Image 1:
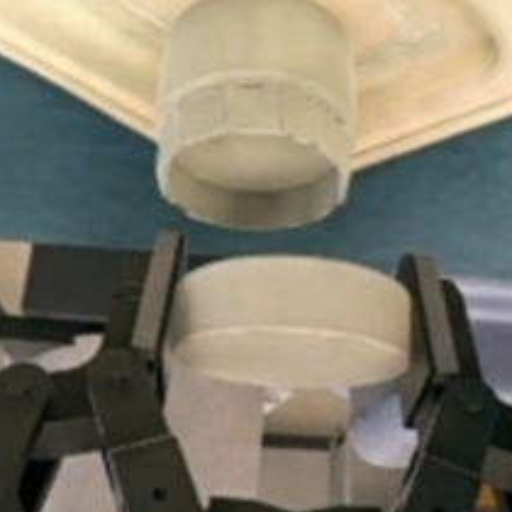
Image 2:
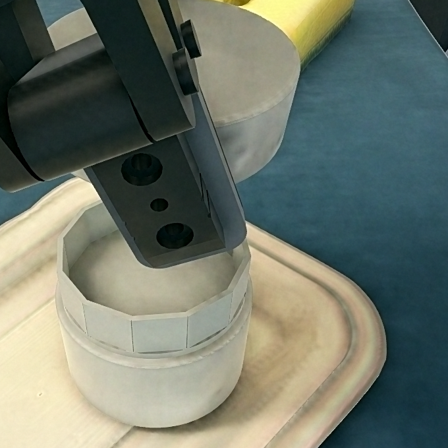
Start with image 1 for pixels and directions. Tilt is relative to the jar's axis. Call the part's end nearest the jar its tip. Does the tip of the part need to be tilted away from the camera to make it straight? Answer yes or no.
yes
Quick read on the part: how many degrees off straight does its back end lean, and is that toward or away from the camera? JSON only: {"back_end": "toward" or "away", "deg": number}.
{"back_end": "away", "deg": 5}
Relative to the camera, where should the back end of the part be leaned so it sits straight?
Toward the camera
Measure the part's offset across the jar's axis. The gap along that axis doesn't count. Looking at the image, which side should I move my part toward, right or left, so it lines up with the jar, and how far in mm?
Left, 11 mm
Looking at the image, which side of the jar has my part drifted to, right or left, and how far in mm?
Right, 11 mm
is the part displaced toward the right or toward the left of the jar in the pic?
toward the right
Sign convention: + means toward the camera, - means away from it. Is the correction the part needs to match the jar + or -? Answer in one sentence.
The correction is +.
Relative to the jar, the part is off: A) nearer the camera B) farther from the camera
B
